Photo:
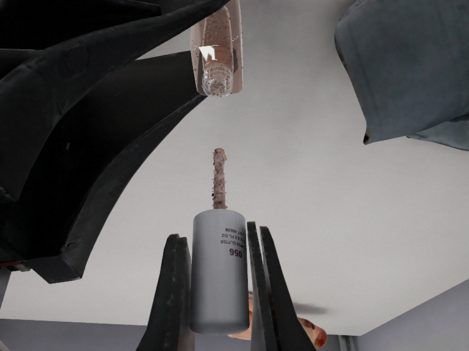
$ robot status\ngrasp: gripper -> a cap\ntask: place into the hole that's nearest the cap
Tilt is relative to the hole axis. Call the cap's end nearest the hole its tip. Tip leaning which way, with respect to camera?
Toward the camera.
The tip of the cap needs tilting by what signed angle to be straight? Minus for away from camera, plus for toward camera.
-3.8°
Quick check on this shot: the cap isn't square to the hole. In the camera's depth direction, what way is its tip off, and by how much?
Toward the camera, 3.8°
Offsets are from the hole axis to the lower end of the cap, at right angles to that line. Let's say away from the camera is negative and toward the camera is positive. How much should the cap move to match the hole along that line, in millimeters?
-5 mm
